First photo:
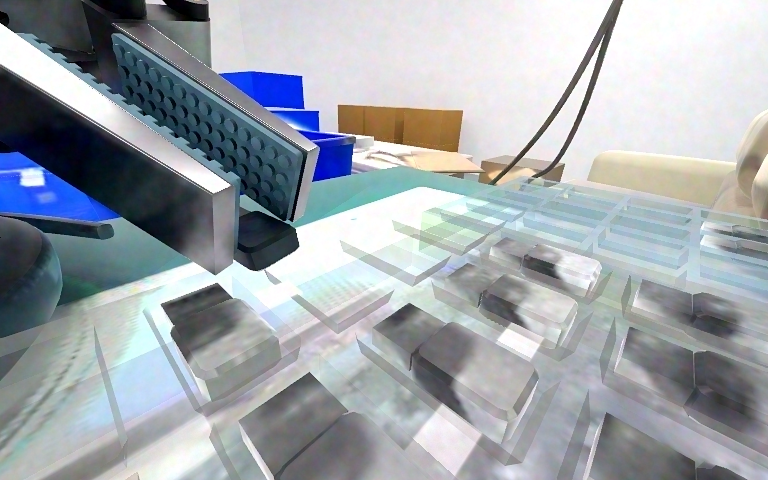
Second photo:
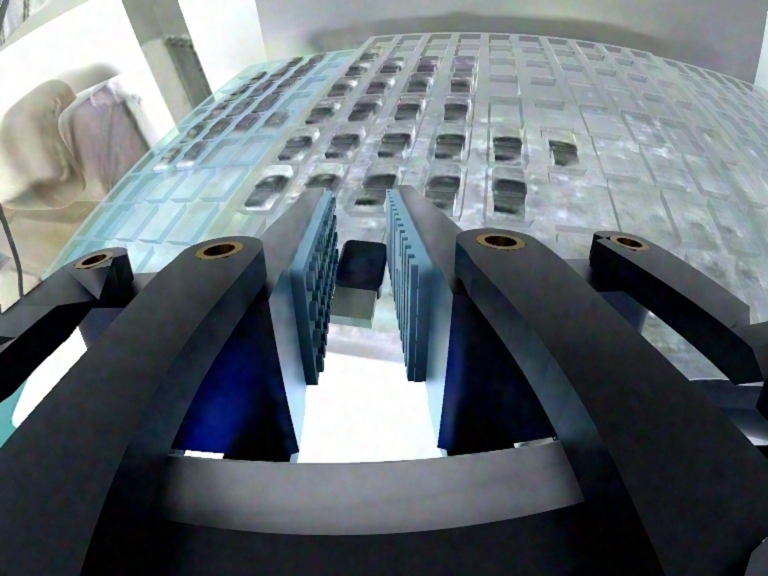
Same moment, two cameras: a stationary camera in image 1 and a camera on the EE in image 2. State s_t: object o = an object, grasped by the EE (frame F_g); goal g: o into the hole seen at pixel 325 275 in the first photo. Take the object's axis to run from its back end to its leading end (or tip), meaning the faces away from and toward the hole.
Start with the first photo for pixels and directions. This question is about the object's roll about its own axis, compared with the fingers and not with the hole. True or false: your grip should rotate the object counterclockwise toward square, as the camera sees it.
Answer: True
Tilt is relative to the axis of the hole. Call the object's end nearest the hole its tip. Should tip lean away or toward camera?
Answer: toward
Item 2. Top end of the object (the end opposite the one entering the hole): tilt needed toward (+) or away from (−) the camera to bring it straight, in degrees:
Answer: -6°
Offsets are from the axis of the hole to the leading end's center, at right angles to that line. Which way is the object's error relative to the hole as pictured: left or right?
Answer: Left
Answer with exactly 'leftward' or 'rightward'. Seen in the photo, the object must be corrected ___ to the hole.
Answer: rightward
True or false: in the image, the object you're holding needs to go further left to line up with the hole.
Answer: False
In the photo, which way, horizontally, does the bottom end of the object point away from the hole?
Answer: Right
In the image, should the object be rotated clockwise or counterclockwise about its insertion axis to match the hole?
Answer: clockwise
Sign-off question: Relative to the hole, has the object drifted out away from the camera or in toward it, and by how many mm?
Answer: Out away from the camera, 13.3 mm
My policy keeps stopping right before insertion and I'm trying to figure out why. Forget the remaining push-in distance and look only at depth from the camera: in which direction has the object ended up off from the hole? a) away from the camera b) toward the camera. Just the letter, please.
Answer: a
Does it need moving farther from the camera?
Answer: No.
